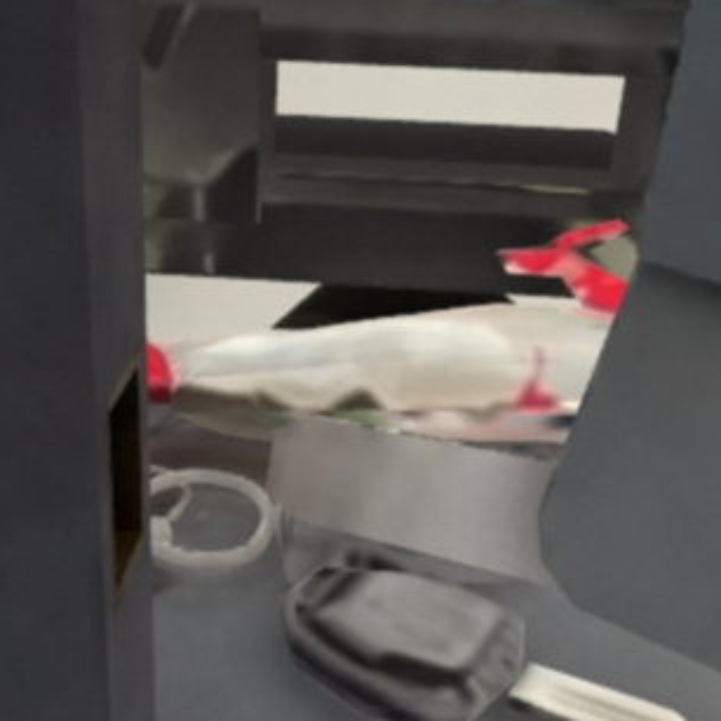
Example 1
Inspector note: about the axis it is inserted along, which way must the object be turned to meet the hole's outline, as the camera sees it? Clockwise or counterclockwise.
counterclockwise
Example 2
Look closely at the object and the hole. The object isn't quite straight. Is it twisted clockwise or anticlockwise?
clockwise
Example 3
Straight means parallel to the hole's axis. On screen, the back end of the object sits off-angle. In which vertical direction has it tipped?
Down
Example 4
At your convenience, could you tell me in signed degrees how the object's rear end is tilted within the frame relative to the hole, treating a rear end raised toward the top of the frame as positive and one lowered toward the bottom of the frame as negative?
-8°
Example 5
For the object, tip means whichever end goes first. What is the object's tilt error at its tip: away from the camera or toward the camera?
The tip is off by 22° away from the camera.
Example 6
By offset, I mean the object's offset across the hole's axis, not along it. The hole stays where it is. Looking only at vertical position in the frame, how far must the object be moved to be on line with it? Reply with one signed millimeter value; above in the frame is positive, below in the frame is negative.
-2 mm
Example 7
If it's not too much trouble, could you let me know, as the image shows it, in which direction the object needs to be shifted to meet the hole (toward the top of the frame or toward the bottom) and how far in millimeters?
Toward the bottom of the frame, 2 mm
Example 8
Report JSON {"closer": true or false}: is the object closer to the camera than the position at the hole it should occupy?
{"closer": false}
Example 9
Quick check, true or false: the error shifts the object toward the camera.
False
